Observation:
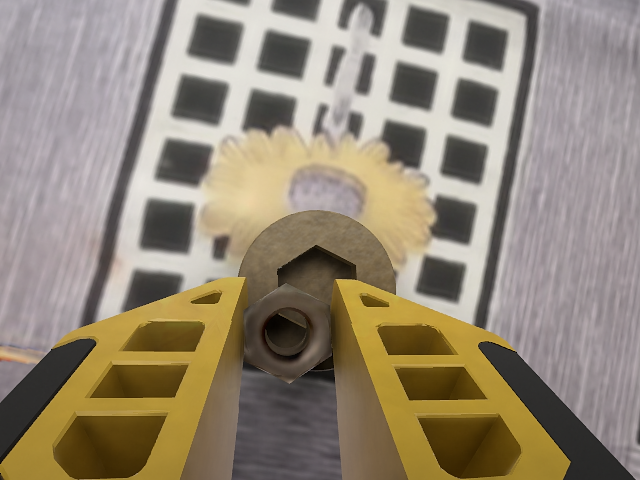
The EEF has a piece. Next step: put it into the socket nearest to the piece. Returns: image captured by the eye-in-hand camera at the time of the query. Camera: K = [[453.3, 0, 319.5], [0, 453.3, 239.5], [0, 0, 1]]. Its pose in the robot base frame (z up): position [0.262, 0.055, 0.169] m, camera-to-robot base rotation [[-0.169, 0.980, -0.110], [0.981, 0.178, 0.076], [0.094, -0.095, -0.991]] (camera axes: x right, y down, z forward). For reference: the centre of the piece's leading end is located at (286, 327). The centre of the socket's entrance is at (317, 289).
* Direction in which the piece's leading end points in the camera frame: [-0.10, 0.10, 0.99]
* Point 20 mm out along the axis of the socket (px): (326, 290)
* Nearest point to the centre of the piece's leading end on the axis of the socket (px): (318, 289)
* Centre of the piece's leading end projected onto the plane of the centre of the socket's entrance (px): (286, 326)
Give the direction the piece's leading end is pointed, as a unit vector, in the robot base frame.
[0.00, 0.00, -1.00]
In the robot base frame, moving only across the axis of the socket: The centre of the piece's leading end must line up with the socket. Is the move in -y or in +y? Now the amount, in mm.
6.1 mm +y
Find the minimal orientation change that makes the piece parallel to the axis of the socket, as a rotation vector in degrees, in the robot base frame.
[0, 0, 0]
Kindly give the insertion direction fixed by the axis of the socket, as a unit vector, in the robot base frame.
[0.00, 0.00, -1.00]
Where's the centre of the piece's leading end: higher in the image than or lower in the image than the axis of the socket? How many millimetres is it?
9.0 mm lower
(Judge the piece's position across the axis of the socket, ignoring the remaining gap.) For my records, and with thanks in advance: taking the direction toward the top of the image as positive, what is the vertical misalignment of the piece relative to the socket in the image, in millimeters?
-9.0 mm
